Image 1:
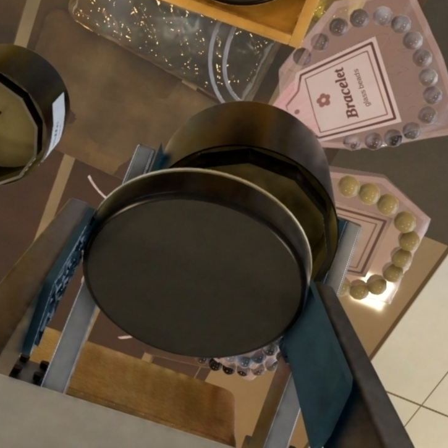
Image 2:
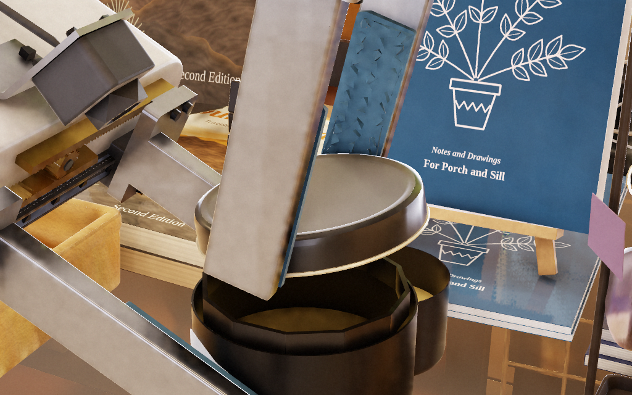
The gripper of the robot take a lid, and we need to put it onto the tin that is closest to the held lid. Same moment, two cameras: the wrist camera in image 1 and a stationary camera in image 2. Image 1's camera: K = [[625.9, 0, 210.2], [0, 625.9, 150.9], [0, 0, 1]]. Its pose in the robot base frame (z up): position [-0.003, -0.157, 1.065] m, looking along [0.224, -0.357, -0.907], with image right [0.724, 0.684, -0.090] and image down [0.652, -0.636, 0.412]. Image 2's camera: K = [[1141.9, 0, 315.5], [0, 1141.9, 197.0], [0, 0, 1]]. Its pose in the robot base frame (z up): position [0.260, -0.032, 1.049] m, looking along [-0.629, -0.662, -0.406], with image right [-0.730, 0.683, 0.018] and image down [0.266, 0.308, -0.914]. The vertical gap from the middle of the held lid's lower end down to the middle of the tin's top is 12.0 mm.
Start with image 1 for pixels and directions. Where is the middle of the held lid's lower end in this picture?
[197, 259]

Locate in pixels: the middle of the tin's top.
[236, 243]

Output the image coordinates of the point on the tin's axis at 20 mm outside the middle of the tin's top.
[233, 281]

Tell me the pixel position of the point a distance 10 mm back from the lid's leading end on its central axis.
[192, 283]

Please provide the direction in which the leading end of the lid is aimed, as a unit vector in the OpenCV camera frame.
[0.13, -0.54, 0.83]

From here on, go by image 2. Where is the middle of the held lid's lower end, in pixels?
[312, 225]

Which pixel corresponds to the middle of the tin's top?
[304, 280]

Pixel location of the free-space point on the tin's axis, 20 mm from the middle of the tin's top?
[305, 216]

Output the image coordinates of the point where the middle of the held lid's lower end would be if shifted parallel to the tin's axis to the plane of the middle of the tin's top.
[311, 262]

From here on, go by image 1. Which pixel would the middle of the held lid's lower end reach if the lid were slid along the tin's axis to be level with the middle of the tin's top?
[202, 238]

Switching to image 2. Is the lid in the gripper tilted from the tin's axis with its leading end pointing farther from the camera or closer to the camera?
Closer

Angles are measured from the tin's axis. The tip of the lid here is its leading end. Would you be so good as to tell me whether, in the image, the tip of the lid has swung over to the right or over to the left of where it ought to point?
It has swung 9° over to the right.

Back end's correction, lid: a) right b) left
a

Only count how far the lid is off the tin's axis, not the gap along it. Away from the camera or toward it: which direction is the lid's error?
Away from the camera.

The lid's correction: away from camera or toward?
Toward the camera.
